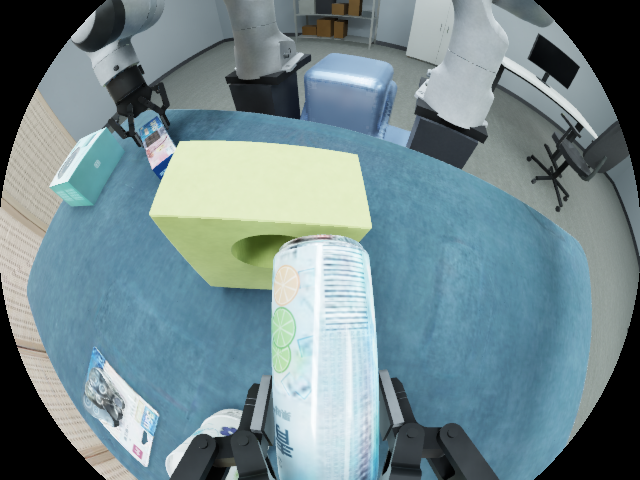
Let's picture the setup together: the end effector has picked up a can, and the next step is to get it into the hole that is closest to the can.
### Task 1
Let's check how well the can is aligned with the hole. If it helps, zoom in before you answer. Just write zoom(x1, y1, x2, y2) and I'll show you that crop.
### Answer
zoom(190, 90, 580, 480)
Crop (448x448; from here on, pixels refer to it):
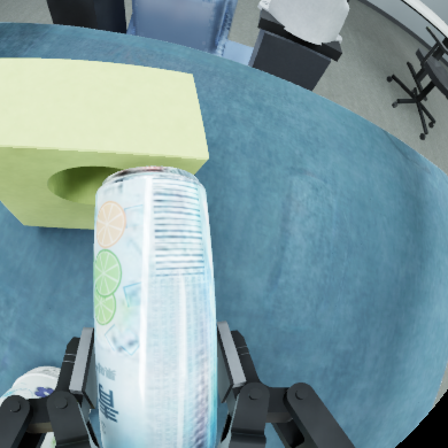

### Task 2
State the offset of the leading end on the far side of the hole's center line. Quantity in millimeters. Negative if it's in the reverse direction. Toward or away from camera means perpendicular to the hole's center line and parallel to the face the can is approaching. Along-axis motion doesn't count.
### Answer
-10

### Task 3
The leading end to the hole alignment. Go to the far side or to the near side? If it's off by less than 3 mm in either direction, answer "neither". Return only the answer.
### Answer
far side

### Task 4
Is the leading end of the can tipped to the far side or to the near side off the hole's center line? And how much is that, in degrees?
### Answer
1° to the near side

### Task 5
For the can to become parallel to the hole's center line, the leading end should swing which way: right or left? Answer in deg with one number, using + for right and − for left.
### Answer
-1
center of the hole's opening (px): [98, 189]
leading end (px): [150, 186]
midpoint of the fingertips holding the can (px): [155, 341]
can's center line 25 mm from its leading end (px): [152, 234]
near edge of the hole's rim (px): [92, 166]
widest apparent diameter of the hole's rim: 103 px
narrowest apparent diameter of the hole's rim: 39 px
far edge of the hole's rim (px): [102, 205]
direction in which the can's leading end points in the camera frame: [-0.03, -0.91, 0.42]
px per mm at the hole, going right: 1.8
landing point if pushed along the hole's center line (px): [150, 182]
